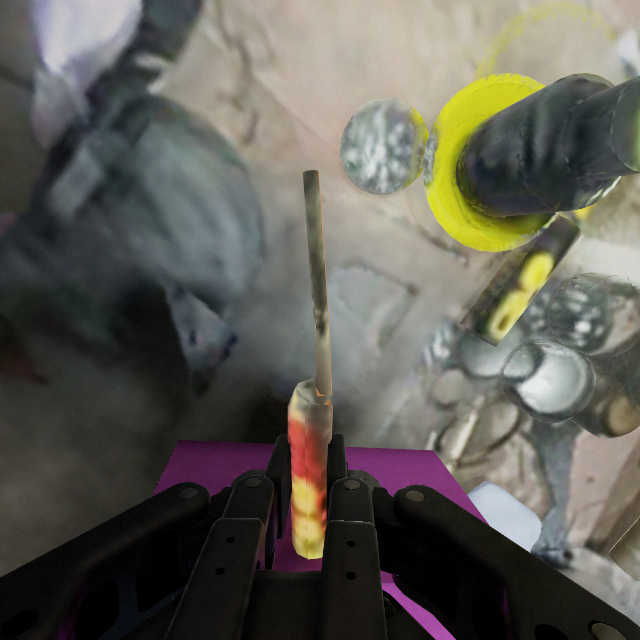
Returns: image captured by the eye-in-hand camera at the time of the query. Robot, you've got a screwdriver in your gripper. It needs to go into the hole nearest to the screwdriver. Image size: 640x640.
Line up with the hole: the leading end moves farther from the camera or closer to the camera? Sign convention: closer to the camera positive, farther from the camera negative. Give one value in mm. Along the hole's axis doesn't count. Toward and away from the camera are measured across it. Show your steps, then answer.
Leading end at (313, 542), hole at (311, 539)
Gap along the axis ≈ 2.3 mm
Pushed straight in, it lands at (312, 546)
Its miss has a component of 7.1 px closer to the camera
Scale that way ≈ 1.76 px/mm
Offset = 7.1 / 1.76 = 4.0 mm
Answer: -4.0
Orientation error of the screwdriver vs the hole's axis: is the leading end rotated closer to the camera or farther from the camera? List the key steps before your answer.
If it were straight, the screwdriver would be seen about 48° from end-on
It's seen about 46° from end-on
Its back end leans 48 - 46 = 2° closer to the camera, so its leading end points farther from the camera
Answer: farther
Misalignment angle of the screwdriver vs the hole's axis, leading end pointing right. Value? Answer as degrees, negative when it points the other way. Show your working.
Leading end at (313, 542)
50 mm back along its center line: (309, 440)
If it were straight, that would be at (326, 439)
The difference has a component of 16.7 px left
At about 2.42 px/mm, that's 16.7 / 2.42 = 6.9 mm
Its back end leans asin(6.9 / 50) = 8° that way, so its leading end points right
Answer: 8
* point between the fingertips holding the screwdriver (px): (311, 457)
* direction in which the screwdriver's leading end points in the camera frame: [0.02, 0.97, 0.23]
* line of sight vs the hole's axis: 48°
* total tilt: 8°
